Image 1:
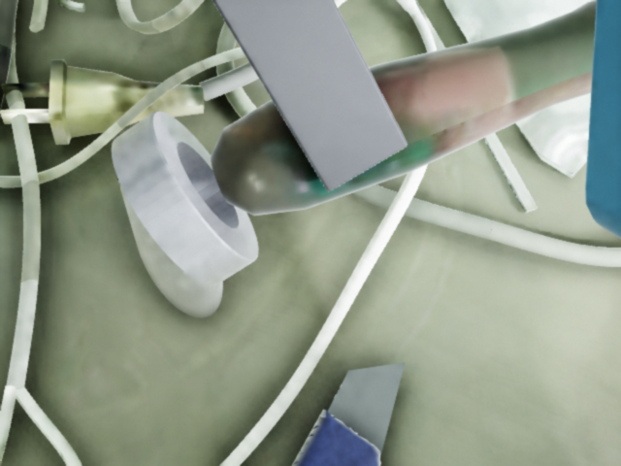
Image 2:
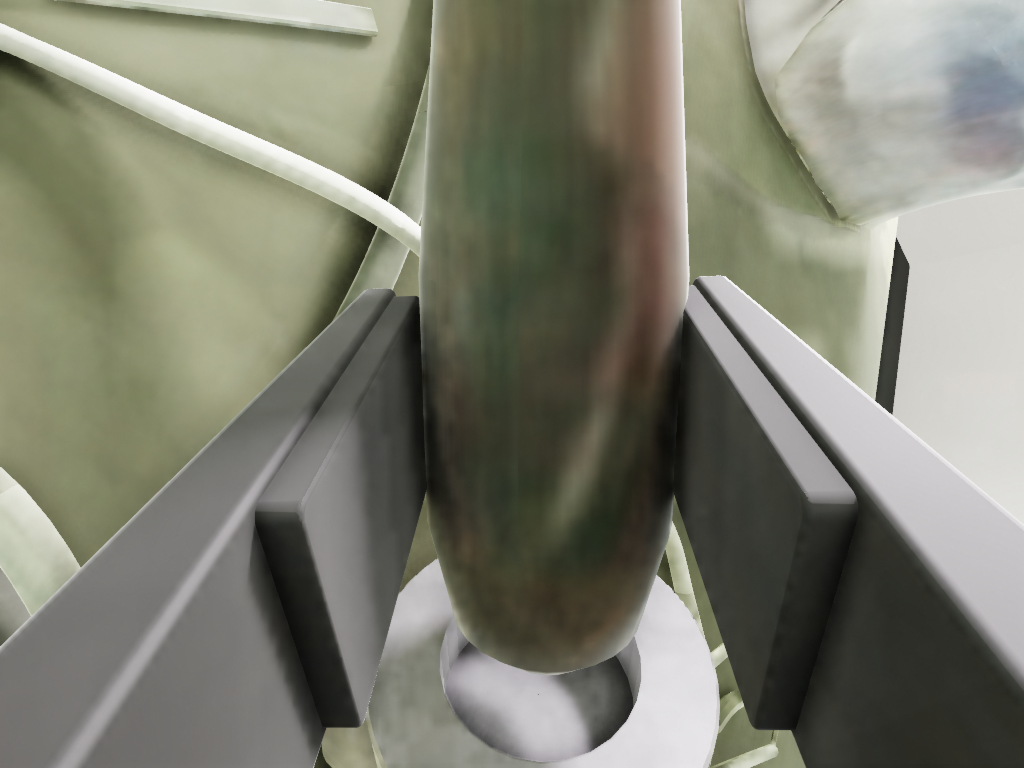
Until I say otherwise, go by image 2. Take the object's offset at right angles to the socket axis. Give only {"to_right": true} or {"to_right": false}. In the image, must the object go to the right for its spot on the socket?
{"to_right": false}
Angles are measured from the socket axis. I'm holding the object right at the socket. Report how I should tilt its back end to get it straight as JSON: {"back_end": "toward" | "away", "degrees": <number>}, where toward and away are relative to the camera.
{"back_end": "toward", "degrees": 14.6}
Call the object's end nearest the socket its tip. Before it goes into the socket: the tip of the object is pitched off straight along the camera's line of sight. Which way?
Toward the lens
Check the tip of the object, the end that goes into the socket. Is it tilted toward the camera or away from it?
Toward the camera
